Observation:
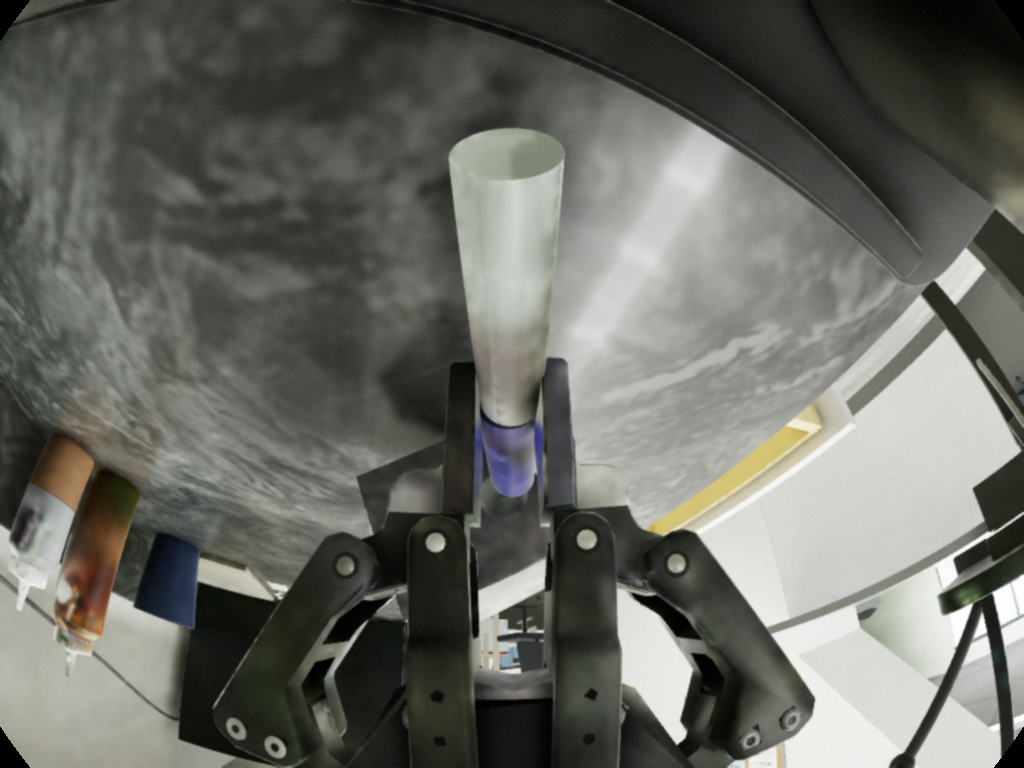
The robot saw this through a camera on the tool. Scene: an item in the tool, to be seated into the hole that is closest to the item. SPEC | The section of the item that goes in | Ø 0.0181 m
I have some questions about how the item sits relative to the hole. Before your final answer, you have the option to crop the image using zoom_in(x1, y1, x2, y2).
zoom_in(430, 370, 620, 560)
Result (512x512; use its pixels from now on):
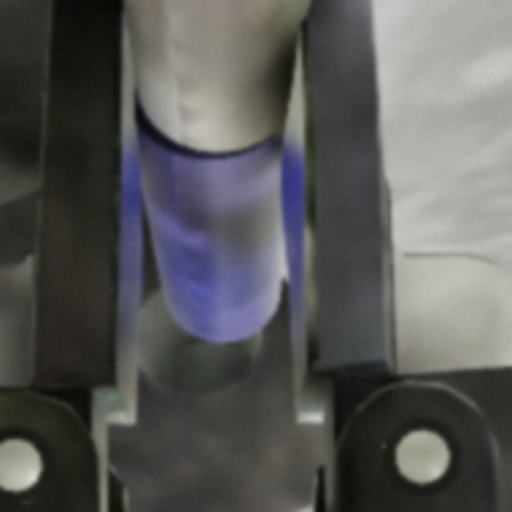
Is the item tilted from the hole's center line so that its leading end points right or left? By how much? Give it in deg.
0°
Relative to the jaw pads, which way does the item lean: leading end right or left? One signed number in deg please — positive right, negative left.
3
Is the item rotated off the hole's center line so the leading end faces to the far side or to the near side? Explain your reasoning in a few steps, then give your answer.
If it were straight, the item would be seen about 28° from end-on
It's seen about 19° from end-on
Its rear end leans 28 - 19 = 9° to the near side, so its leading end points to the far side
So: Far side
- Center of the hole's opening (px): (196, 335)
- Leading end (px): (222, 286)
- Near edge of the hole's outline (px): (206, 395)
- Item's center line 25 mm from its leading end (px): (214, 225)
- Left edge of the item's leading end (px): (162, 296)
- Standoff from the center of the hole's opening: 15.6 mm
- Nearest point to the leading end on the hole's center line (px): (188, 291)
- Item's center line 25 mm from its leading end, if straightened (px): (210, 199)
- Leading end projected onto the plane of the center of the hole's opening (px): (228, 330)
